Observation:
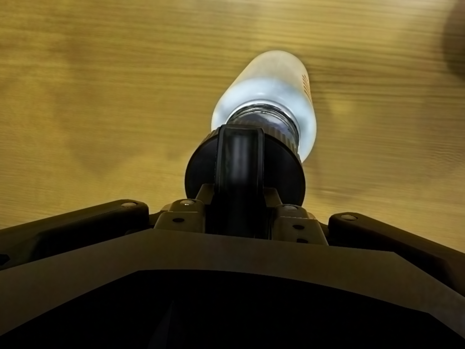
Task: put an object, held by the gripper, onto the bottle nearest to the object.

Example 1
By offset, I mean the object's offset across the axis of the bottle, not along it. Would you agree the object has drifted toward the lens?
Yes
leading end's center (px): [246, 173]
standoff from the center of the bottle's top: 50.4 mm
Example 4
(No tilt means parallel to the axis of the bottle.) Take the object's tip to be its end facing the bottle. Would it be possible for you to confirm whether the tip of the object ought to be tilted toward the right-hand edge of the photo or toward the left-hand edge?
It ought to be tilted toward the right-hand edge.
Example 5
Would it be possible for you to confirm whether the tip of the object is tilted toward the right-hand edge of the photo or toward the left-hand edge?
It is tilted toward the left-hand edge.
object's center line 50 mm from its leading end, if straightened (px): [232, 219]
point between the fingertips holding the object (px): [237, 205]
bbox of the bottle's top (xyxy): [220, 110, 296, 182]
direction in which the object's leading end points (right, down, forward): [0.11, -0.38, 0.92]
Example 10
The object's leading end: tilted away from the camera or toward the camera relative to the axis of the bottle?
away
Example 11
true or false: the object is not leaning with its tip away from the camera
false
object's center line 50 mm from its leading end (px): [238, 213]
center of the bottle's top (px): [258, 148]
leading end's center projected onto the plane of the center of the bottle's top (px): [255, 144]
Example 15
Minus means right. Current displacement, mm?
2.5 mm
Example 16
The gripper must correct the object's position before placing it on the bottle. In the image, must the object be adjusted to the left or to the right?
To the right
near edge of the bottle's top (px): [269, 111]
